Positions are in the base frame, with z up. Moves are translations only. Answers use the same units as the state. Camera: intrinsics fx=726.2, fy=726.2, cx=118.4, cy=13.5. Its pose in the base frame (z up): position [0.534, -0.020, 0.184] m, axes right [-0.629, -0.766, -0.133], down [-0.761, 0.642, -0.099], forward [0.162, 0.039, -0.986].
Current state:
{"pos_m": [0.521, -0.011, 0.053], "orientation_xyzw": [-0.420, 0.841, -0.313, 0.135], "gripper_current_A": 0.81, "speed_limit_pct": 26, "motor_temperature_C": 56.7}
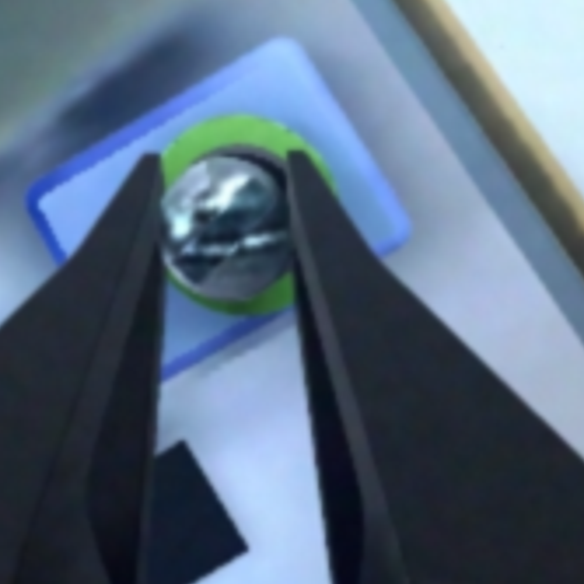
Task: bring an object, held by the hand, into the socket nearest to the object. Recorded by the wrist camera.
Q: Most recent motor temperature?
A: 56.7 C
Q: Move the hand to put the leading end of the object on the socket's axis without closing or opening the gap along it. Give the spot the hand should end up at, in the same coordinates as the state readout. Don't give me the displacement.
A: [0.519, -0.013, 0.053]
